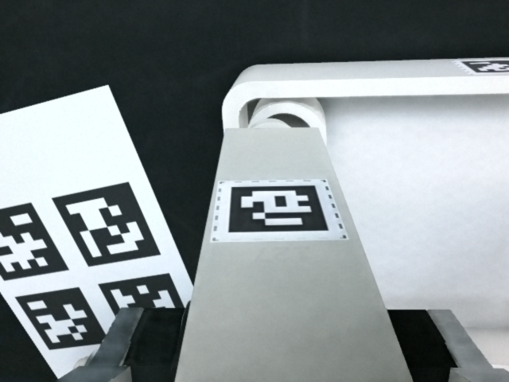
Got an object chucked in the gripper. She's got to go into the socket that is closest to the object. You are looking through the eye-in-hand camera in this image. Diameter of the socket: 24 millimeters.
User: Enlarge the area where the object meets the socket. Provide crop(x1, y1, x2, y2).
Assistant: crop(170, 60, 390, 280)
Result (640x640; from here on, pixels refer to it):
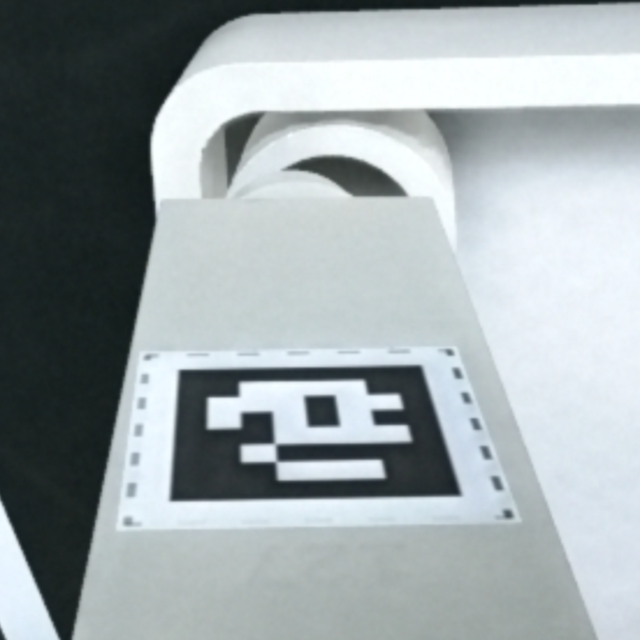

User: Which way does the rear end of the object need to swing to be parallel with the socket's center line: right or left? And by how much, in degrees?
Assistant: left, 6.2°

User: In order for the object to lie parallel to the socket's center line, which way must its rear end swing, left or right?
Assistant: left

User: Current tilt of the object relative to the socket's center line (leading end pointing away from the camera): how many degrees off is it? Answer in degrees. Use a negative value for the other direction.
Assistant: 1.6

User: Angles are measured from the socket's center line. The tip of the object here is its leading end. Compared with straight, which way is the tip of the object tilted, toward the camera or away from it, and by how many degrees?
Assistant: Away from the camera, 1.6°

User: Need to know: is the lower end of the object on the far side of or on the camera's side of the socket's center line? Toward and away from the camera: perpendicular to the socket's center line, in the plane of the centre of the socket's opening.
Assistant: camera's side

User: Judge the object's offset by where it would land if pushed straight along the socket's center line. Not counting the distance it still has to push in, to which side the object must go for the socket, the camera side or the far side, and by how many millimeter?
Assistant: To the far side, 1.4 mm.

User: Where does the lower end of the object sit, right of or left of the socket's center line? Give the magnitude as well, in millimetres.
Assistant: left, 5.7 mm

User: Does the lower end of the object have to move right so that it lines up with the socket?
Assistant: yes

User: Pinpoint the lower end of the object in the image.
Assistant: [290, 240]

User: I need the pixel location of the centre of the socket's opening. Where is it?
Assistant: [333, 240]

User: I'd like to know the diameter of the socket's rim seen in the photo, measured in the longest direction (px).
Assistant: 177 px

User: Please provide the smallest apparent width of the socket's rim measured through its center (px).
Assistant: 163 px

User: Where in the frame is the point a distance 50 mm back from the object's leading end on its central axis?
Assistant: [302, 423]

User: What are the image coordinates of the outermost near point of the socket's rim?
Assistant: [350, 156]

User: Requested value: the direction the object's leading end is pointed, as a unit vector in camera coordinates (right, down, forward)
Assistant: [0.01, -0.46, 0.89]

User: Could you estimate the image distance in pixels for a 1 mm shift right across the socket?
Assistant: 7.3

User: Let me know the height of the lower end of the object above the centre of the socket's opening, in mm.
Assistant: 6.1 mm

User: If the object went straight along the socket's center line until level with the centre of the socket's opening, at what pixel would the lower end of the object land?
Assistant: [294, 223]
